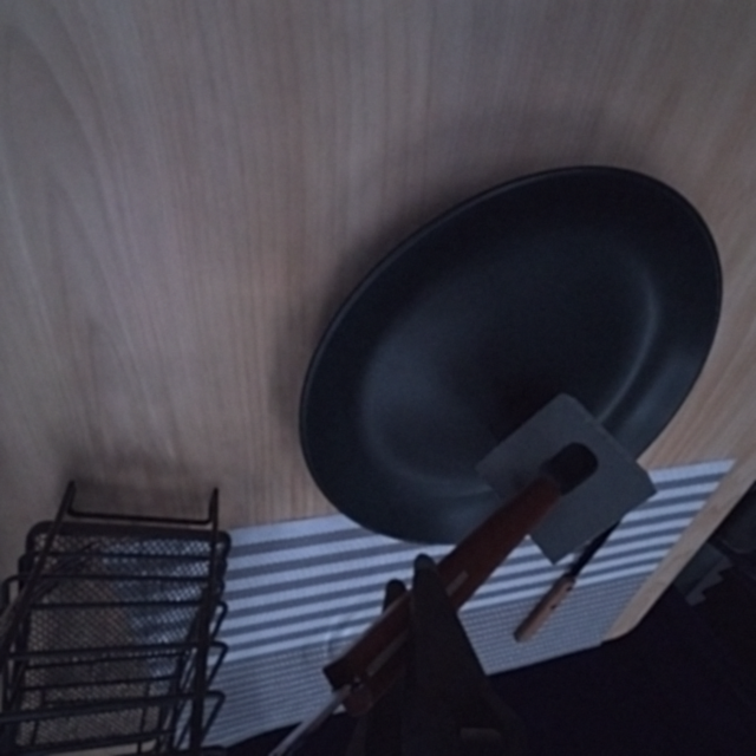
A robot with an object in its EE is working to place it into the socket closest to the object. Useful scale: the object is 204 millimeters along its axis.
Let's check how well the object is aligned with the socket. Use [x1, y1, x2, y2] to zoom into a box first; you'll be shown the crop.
[460, 350, 680, 570]
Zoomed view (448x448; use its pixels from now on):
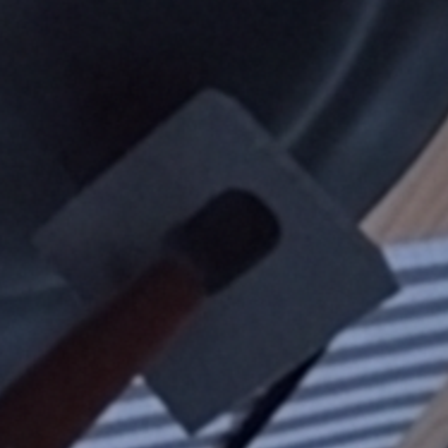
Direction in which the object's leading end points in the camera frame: [0.66, -0.21, 0.72]
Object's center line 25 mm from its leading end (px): (99, 356)
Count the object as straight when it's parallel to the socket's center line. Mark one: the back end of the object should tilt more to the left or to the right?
right
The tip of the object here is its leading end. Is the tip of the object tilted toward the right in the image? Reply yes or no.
yes
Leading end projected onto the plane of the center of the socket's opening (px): (165, 290)
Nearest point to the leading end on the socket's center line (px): (218, 240)
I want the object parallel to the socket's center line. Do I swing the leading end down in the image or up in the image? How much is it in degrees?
16 degrees down
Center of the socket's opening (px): (220, 238)
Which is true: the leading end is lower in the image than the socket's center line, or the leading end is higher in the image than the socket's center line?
Lower
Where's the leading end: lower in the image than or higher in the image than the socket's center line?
Lower
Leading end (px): (163, 293)
